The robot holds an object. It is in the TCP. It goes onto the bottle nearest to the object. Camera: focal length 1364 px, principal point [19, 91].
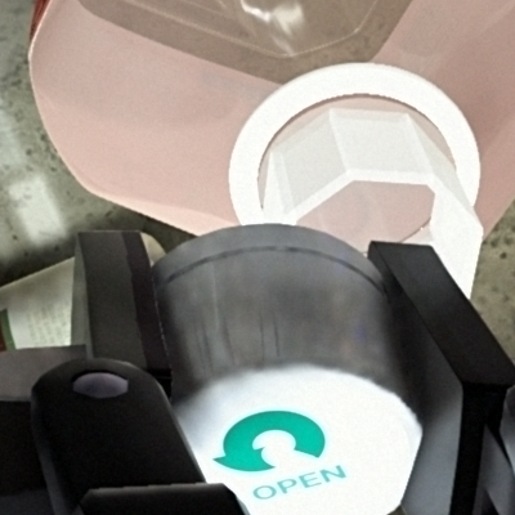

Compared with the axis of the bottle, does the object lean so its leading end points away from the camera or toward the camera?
Toward
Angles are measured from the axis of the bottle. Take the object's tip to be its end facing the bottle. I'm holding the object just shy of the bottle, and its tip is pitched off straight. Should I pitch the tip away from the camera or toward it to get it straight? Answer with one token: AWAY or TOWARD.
AWAY
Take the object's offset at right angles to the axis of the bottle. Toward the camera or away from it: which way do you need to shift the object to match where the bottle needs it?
Toward
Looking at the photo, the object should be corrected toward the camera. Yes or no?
Yes
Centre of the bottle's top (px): [377, 258]
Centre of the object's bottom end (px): [257, 321]
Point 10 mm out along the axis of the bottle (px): [392, 303]
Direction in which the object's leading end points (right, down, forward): [0.03, -0.59, 0.81]
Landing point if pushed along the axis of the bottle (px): [252, 291]
